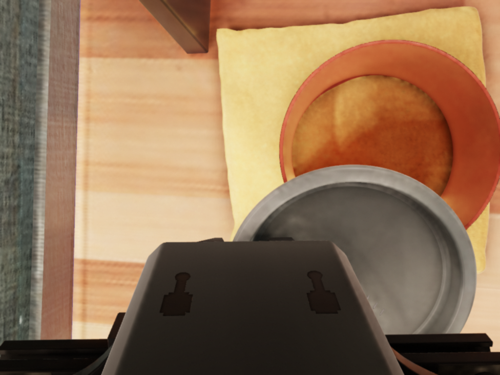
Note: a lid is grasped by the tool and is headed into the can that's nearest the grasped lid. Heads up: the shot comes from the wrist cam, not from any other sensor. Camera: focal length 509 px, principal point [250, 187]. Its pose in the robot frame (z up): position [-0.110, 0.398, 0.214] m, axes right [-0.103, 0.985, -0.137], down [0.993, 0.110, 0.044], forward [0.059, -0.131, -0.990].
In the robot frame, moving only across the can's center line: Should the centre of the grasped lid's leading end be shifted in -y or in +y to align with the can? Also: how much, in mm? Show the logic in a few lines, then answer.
Move right ≈ 12.4 mm, along [-0.10, 0.99, 0.00]
Move down in the image ≈ -35.1 mm, along [0.99, 0.10, 0.00]
y: 12.4 × 0.99 + -35.1 × 0.1 = 8.8 mm
Answer: +y, 8.8 mm
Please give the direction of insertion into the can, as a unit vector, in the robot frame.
[0.00, 0.00, -1.00]
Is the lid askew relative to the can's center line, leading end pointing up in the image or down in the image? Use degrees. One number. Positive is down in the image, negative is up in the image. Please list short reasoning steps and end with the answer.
Leading end at [345, 276]
10 mm back along its center line: [350, 293]
If it were straight, that would be at [347, 284]
The difference has a component of 9.3 px down in the image
At about 3.83 px/mm, that's 9.3 / 3.83 = 2.4 mm
Its back end leans asin(2.4 / 10) = 14° that way, so its leading end points up in the image
Answer: -14
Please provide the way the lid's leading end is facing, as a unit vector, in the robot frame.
[-0.23, -0.10, -0.97]
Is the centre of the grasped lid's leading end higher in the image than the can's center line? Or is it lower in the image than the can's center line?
Lower
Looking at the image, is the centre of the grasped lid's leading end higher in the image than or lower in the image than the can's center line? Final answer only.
Lower
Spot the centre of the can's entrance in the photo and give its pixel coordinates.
[388, 150]
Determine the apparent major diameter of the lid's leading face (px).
203 px
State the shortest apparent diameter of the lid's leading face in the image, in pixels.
182 px
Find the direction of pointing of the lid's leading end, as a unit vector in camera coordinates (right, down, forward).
[0.06, -0.29, 0.96]
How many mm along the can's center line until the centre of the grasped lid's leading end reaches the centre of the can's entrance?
Hard to tell from nearly end-on: about 0 to 14 mm. A side view would help.
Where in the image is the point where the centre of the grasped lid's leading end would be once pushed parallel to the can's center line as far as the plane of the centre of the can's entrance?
[344, 268]
